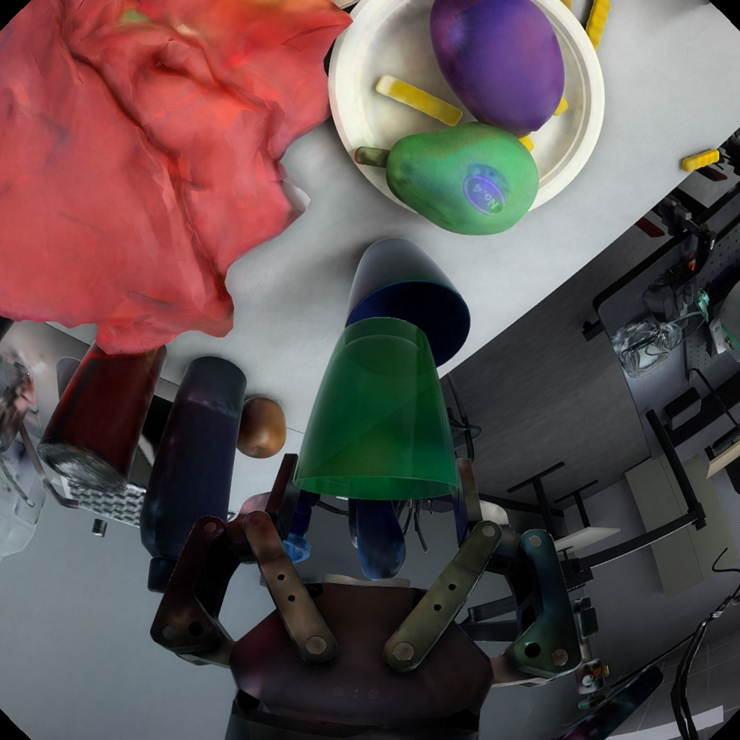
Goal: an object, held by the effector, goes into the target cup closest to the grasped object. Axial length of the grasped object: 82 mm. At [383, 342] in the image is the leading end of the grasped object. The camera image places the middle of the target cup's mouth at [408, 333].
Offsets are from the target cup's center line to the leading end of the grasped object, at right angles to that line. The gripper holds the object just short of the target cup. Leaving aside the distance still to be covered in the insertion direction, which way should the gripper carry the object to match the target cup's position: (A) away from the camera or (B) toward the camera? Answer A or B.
A
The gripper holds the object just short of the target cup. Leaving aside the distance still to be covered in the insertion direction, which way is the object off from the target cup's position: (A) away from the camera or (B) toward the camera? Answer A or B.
B
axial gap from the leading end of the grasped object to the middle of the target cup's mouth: 12.0 mm
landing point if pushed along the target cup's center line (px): [380, 328]
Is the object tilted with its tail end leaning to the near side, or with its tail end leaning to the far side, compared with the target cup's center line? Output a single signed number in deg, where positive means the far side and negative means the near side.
13
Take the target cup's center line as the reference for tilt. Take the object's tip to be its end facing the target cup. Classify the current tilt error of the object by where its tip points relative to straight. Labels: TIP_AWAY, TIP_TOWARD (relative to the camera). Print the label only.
TIP_TOWARD
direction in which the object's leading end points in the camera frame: [0.04, -0.88, 0.47]
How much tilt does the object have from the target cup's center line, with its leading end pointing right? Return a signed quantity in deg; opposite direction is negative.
9
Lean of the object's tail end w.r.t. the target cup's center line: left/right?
left
